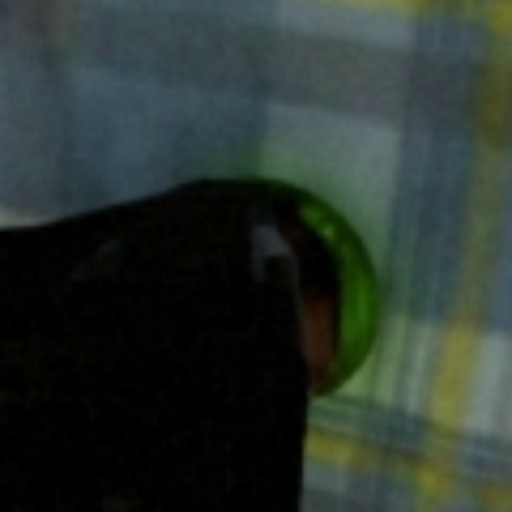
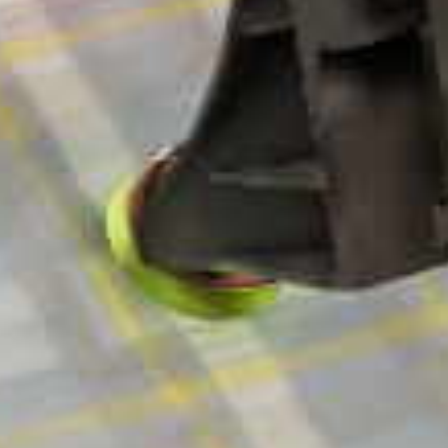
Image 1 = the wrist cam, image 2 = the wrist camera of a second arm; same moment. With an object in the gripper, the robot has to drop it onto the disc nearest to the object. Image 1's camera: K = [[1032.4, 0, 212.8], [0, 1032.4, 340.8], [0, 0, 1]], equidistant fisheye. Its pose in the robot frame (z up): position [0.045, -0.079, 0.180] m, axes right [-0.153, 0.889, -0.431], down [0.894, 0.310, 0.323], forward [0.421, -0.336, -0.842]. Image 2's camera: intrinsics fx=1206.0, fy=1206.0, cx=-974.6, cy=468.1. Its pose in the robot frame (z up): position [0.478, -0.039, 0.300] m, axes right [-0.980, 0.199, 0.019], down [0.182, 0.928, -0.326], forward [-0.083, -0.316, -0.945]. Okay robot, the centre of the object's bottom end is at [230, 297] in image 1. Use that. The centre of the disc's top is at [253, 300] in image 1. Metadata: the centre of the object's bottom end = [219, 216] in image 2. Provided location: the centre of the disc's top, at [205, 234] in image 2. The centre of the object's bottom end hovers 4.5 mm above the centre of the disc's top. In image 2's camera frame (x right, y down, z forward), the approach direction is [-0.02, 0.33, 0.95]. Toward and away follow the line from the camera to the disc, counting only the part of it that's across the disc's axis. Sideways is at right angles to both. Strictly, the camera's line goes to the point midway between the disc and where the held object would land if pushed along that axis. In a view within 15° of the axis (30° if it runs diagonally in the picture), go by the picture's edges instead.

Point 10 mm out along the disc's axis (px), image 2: [240, 216]
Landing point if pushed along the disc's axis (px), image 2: [203, 225]
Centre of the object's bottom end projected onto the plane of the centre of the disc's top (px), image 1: [240, 290]
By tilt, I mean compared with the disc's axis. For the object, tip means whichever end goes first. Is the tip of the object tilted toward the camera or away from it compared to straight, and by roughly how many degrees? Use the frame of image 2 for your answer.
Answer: Away from the camera, 10°
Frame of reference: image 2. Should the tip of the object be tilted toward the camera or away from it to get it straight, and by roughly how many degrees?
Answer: Toward the camera, 10°
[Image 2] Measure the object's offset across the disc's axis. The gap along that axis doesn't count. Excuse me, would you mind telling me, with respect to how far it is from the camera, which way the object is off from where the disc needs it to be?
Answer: Too far from the camera
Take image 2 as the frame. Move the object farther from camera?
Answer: No
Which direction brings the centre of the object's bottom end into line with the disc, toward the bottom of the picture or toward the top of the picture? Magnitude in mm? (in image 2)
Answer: Down, 2 mm
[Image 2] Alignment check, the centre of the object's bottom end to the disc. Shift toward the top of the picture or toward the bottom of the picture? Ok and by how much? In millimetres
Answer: Down, 2 mm
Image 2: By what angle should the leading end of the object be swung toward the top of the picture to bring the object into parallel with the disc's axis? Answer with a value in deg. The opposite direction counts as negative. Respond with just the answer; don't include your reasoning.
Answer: -3
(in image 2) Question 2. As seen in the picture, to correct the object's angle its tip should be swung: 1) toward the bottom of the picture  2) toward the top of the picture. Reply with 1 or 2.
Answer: 1
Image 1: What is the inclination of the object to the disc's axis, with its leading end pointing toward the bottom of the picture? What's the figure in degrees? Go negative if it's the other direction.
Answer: -10
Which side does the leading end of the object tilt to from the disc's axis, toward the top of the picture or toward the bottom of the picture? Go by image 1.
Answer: Up
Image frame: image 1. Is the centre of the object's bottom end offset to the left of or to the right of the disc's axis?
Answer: Left
